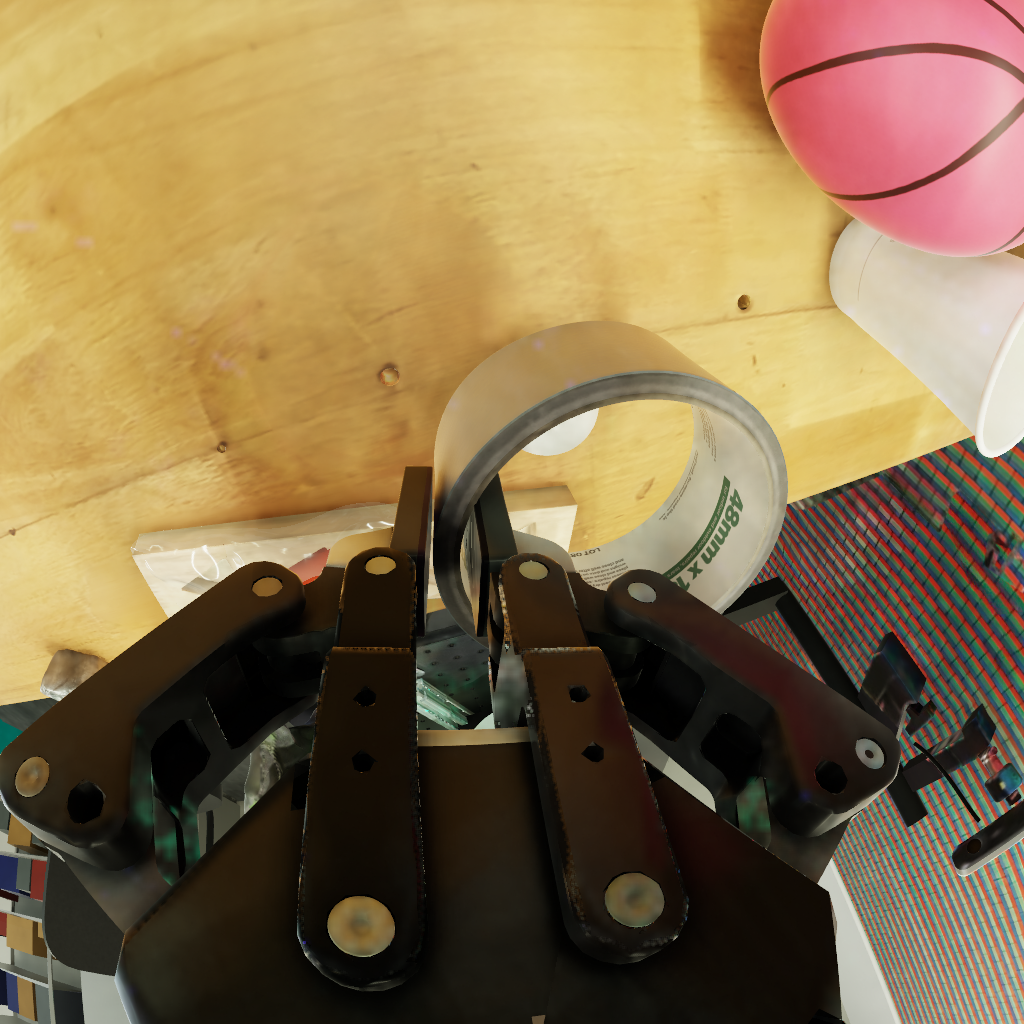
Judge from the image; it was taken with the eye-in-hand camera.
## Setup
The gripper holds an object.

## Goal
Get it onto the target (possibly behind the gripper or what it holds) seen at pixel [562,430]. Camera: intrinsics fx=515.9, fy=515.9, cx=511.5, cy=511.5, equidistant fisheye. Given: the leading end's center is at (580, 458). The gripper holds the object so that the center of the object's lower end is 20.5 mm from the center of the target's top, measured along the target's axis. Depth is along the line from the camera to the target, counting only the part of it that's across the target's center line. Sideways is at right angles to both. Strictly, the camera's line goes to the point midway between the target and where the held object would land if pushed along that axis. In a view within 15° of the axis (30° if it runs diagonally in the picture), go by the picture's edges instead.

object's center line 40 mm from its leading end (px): (618, 533)
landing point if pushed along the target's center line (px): (560, 424)
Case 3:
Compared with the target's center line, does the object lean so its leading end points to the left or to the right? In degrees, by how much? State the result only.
right, 1°
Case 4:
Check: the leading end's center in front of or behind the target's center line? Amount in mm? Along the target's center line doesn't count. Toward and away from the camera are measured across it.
in front, 2.8 mm
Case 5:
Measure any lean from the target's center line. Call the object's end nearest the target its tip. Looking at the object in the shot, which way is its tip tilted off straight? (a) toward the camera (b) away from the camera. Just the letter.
b
